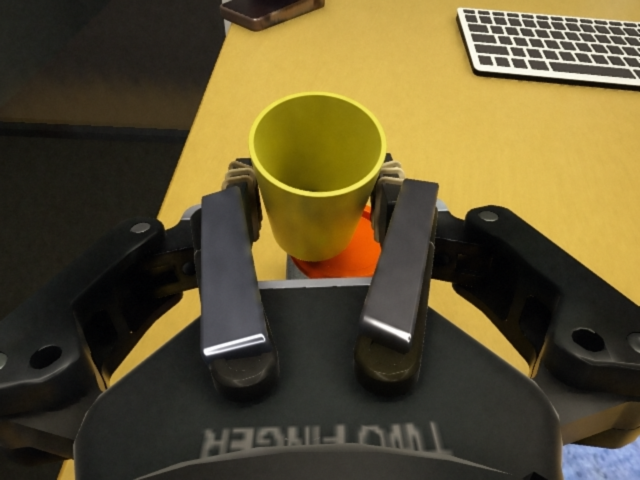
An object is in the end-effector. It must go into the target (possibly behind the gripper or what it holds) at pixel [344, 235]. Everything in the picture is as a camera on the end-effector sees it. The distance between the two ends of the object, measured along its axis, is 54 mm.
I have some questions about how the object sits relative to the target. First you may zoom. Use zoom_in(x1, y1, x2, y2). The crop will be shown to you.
zoom_in(190, 70, 430, 310)
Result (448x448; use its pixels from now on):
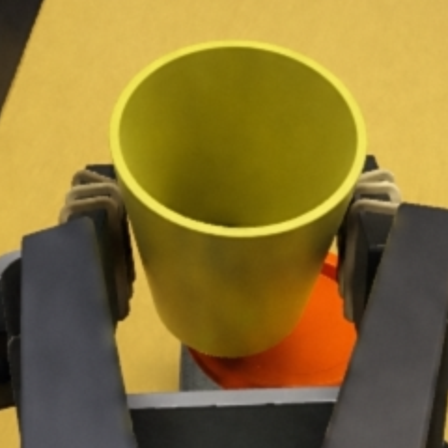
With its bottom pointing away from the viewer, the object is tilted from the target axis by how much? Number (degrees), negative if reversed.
+13
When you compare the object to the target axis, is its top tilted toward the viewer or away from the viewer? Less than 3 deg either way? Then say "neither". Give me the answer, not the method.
toward
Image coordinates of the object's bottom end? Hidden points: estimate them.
[229, 289]
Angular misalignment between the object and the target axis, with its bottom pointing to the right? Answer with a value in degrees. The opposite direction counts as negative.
-1
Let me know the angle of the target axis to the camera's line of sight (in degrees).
43 deg
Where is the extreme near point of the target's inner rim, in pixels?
[285, 372]
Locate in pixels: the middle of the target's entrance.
[289, 308]
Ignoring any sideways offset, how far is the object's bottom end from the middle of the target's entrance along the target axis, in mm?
7.8 mm
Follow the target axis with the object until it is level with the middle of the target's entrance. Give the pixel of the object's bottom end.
[228, 312]
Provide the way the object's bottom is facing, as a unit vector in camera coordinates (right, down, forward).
[-0.04, 0.49, 0.87]
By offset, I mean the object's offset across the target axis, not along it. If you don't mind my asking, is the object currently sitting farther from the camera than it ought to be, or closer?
closer
